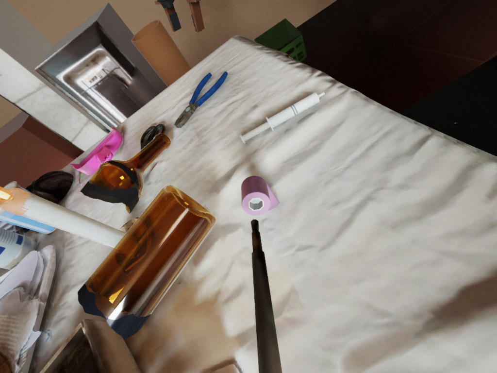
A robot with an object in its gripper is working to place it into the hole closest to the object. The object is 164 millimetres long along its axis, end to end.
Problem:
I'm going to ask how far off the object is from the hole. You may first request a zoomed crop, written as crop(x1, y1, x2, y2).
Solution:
crop(210, 170, 310, 270)
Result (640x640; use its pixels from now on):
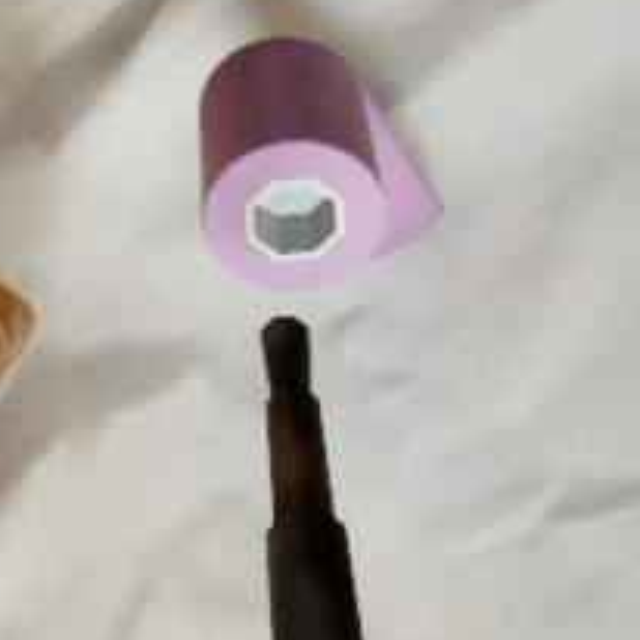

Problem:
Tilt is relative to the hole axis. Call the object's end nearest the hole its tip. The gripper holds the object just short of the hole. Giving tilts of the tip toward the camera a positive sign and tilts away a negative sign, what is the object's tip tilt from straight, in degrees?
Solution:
-13°

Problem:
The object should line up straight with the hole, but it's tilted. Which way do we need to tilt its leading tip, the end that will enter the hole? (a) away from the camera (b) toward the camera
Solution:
b
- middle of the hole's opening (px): (294, 220)
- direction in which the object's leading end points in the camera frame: [-0.02, -0.31, 0.95]
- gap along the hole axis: 25.4 mm
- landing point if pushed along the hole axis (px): (273, 222)
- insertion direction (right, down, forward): [-0.04, -0.52, 0.85]
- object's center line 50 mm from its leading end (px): (308, 560)
